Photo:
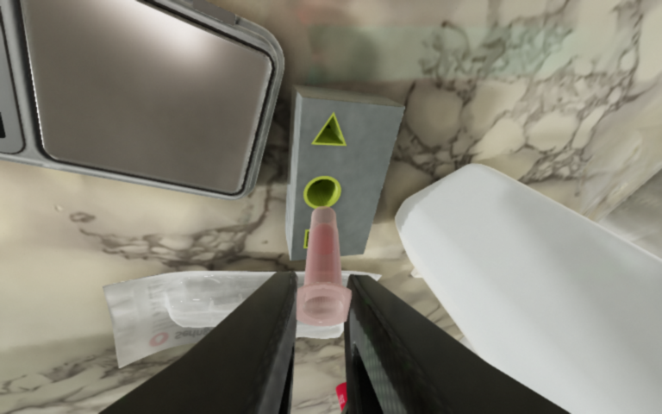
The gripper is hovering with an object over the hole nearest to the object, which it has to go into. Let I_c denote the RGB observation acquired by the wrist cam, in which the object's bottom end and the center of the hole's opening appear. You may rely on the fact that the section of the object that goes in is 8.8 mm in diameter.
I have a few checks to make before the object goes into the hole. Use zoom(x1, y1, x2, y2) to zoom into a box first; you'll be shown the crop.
zoom(240, 120, 410, 290)
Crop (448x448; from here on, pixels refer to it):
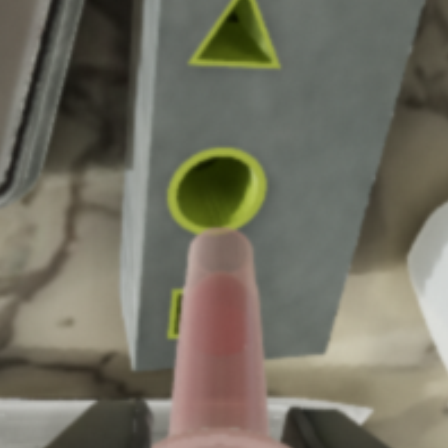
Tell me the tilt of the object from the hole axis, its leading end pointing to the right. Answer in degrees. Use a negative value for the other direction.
13
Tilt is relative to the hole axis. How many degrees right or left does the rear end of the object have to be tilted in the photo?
13° right.
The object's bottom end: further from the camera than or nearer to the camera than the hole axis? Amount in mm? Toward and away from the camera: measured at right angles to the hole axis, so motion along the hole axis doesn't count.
Nearer, 5.1 mm
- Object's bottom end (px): (221, 253)
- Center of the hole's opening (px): (217, 193)
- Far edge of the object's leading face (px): (230, 276)
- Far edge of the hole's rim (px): (230, 224)
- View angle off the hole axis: 34 degrees
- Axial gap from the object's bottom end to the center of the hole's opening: 19.9 mm
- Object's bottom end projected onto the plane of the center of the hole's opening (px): (189, 173)
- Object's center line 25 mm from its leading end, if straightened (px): (284, 411)
